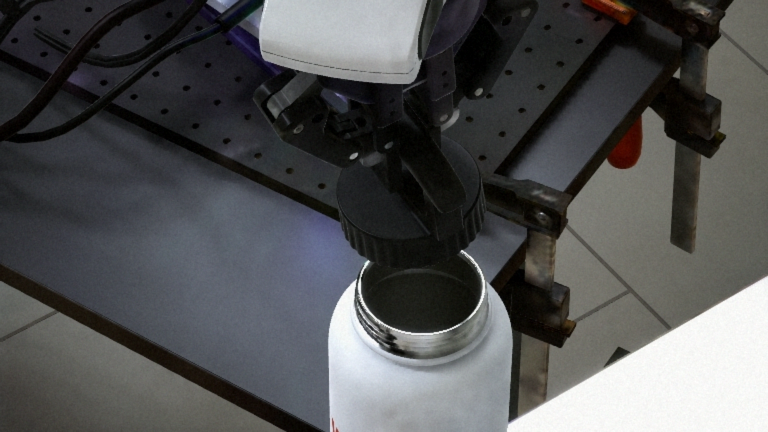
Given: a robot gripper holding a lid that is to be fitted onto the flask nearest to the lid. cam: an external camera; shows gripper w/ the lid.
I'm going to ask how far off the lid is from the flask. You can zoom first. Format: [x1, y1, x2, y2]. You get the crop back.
[240, 30, 570, 360]
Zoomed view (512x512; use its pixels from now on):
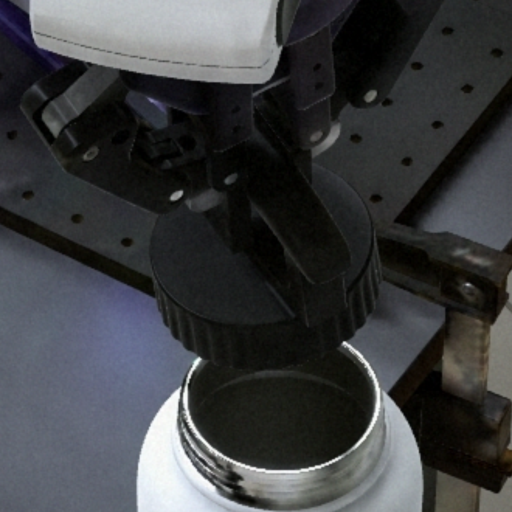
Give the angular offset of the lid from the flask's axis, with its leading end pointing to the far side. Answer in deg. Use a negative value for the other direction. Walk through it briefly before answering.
If it were straight, the lid would be seen about 42° from end-on
It's seen about 40° from end-on
Its rear end leans 42 - 40 = 2° to the near side, so its leading end points to the far side
=> +2
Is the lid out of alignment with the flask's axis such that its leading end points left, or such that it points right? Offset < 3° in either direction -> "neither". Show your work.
Leading end at (268, 285)
50 mm back along its center line: (255, 177)
If it were straight, that would be at (270, 172)
The difference has a component of 14.7 px left
At about 3.38 px/mm, that's 14.7 / 3.38 = 4.3 mm
Its rear end leans asin(4.3 / 50) = 5° that way, so its leading end points right
=> Right
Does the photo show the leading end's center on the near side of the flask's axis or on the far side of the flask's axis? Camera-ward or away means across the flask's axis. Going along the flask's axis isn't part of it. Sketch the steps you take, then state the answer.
Leading end at (268, 285), flask at (281, 397)
Gap along the axis ≈ 36.6 mm
Pushed straight on, it lands at (267, 363)
Its miss has a component of 33.6 px to the far side
Scale that way ≈ 2.45 px/mm
Offset = 33.6 / 2.45 = 13.7 mm
=> Far side
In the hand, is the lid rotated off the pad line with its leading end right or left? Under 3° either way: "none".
none
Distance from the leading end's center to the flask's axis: 14.5 mm
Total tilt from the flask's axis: 5°
